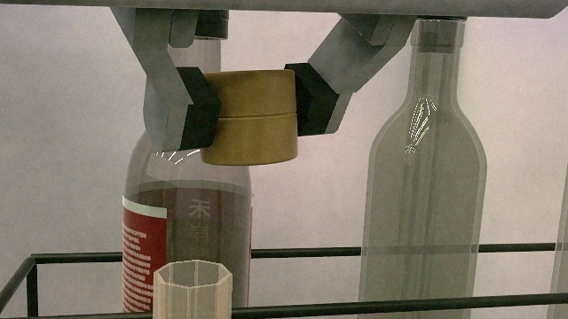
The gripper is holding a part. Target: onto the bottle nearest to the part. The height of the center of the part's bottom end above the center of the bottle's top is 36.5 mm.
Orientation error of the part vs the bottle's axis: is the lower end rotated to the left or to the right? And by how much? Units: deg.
Right, 5°
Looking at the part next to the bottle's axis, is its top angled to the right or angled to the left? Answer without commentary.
Left
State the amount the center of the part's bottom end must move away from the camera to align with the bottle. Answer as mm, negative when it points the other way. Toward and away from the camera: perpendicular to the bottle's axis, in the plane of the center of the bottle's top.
-0.1
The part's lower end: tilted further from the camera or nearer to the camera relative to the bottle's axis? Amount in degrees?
Nearer, 1°
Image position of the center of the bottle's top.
x=193, y=273
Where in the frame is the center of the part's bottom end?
x=249, y=158
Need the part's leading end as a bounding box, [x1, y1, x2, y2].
[200, 151, 298, 166]
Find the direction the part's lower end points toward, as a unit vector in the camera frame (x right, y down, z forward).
[0.04, 0.99, 0.15]
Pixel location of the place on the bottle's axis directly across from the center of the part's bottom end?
x=196, y=156
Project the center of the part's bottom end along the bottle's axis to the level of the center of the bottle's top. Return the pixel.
x=244, y=273
